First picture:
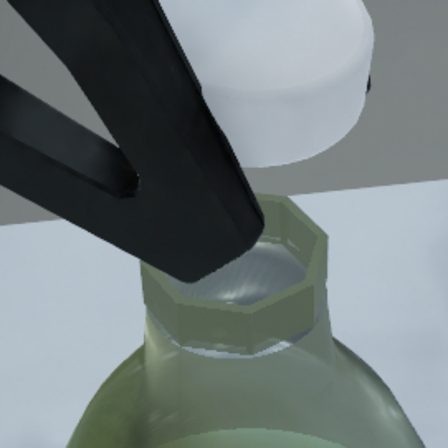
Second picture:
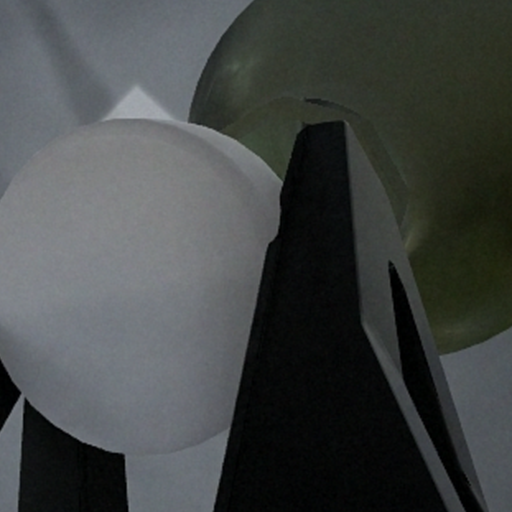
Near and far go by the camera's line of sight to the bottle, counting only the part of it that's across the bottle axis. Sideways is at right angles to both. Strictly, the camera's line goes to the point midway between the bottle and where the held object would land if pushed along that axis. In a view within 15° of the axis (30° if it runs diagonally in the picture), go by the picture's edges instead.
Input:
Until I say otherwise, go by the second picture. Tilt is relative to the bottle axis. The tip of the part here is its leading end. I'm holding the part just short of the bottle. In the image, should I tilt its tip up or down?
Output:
Up
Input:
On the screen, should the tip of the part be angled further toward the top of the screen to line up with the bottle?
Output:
Yes
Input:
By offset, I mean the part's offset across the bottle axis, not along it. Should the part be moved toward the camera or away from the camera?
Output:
toward the camera
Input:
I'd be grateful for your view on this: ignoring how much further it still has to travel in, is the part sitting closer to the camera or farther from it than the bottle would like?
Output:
farther
